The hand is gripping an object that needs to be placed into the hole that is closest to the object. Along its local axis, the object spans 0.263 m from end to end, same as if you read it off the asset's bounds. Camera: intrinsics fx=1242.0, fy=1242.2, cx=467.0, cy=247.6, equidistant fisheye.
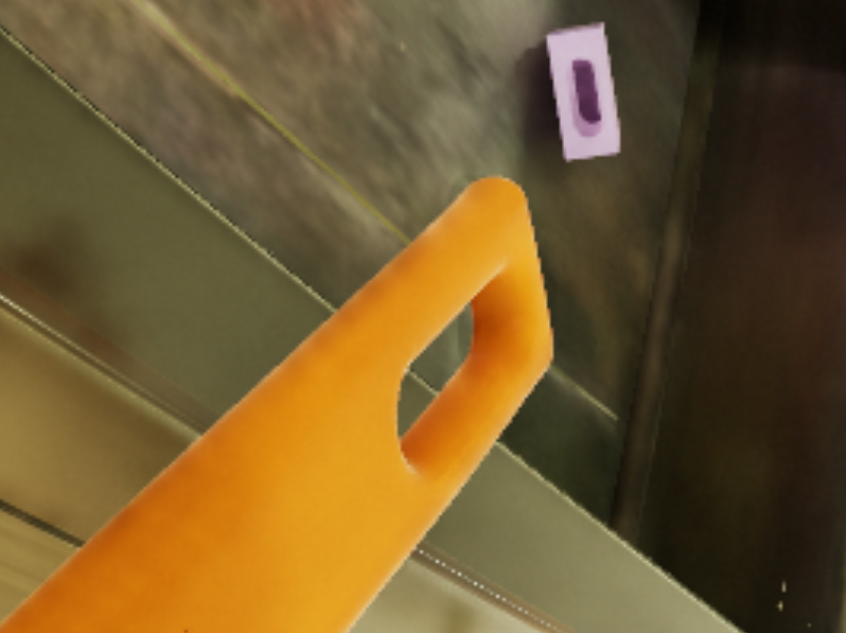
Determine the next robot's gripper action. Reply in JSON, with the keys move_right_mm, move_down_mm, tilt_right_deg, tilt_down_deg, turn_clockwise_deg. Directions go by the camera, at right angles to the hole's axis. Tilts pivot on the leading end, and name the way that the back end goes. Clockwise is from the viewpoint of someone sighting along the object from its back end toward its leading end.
{"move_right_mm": -1.0, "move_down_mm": 1.2, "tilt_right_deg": 14, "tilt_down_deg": -11, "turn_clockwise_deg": 0}
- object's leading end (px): (518,269)
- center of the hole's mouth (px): (584,98)
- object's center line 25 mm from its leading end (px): (421,385)
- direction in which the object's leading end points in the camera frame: [0.36, -0.38, 0.85]
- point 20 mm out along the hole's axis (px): (581,104)
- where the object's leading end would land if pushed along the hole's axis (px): (587,94)
